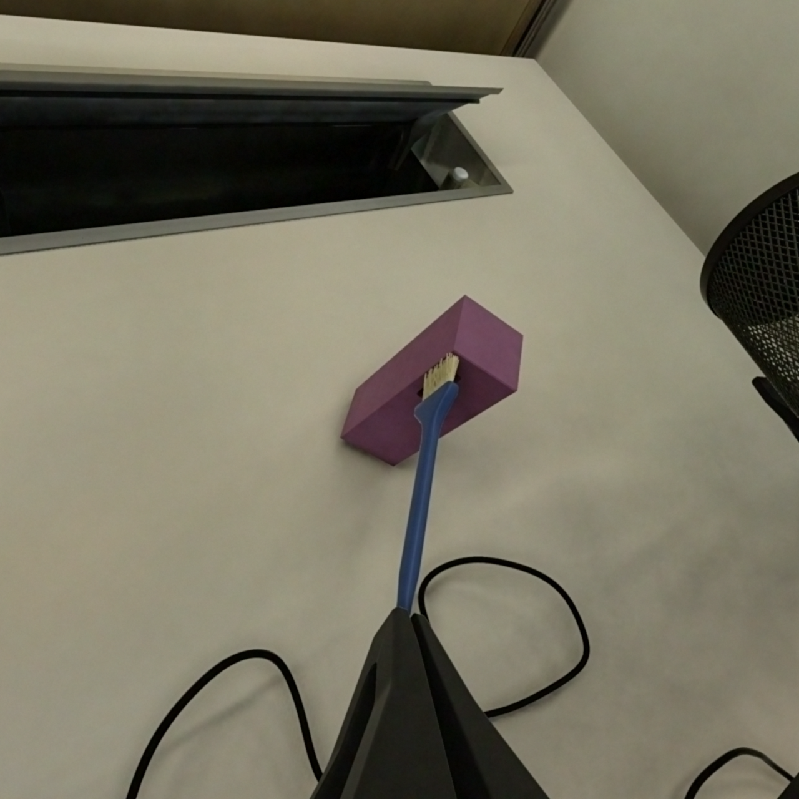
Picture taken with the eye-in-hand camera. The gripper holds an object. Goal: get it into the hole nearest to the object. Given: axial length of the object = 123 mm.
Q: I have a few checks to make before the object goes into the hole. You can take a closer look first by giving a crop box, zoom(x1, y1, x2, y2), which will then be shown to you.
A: zoom(290, 230, 610, 550)
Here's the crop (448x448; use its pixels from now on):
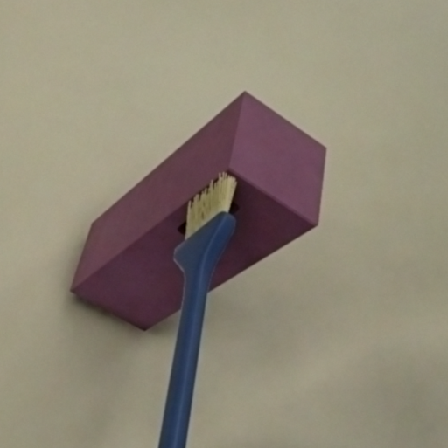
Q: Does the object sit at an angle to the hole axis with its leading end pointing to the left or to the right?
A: Left
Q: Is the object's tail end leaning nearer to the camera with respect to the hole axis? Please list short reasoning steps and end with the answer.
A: If it were straight, the object would be seen about 49° from end-on
It's seen about 43° from end-on
Its tail end leans 49 - 43 = 6° nearer to the camera, so its leading end points further from the camera
So: Yes
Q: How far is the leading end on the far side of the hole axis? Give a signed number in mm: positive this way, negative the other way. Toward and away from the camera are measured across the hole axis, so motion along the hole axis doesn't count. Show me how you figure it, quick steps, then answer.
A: Leading end at [211, 191], hole at [207, 219]
Gap along the axis ≈ 2.8 mm
Pushed straight in, it lands at [212, 184]
Its miss has a component of 34.7 px nearer to the camera
Scale that way ≈ 2.24 px/mm
Offset = 34.7 / 2.24 = 15.5 mm
So: -15.5
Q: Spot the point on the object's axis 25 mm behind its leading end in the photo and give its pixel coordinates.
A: [200, 256]
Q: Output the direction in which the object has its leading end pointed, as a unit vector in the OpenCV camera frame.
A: [0.16, -0.71, 0.69]
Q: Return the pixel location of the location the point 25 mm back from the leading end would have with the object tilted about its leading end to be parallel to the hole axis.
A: [195, 262]
